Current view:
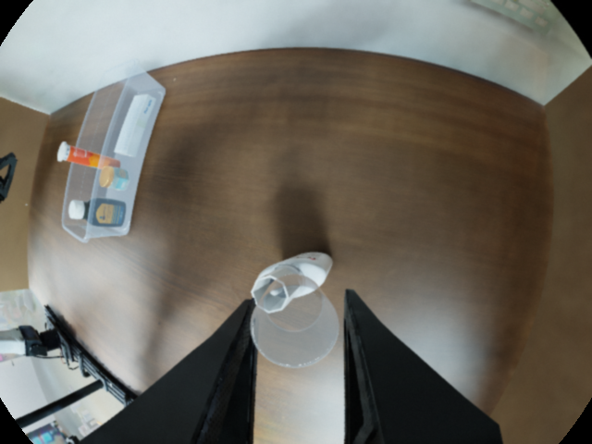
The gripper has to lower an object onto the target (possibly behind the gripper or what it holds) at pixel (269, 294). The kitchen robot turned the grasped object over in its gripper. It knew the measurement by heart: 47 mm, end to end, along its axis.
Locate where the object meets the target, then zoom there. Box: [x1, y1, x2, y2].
[220, 230, 400, 410]
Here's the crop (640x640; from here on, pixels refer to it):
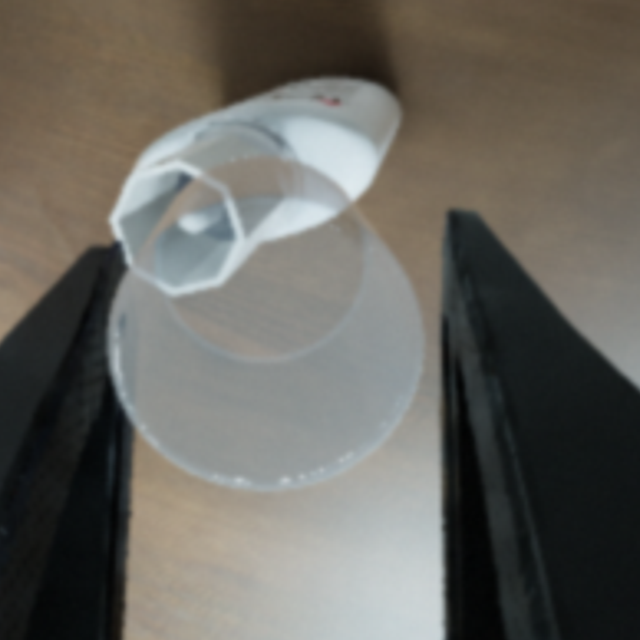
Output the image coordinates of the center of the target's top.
(175, 229)
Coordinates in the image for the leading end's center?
(262, 261)
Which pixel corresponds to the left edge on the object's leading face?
(154, 257)
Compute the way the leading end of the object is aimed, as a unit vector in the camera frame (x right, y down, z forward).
[-0.01, 0.15, 0.99]
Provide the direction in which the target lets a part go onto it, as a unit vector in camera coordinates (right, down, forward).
[0.22, 0.04, 0.97]
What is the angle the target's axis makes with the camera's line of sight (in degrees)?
24°
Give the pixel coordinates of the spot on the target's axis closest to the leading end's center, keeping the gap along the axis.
(120, 269)
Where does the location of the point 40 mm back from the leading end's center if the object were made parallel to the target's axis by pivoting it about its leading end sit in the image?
(172, 370)
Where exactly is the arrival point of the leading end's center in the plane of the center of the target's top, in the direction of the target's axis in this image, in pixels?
(297, 219)
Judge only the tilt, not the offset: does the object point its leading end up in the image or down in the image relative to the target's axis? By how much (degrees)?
Down, 6°
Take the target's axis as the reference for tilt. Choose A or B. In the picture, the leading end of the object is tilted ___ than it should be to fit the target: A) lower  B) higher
A
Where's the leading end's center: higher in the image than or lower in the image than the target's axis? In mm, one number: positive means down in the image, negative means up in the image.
-3.3
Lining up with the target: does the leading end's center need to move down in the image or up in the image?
Down
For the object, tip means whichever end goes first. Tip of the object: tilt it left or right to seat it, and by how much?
Right by 14°
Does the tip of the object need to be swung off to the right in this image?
Yes.
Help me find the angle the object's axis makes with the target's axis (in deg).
15°
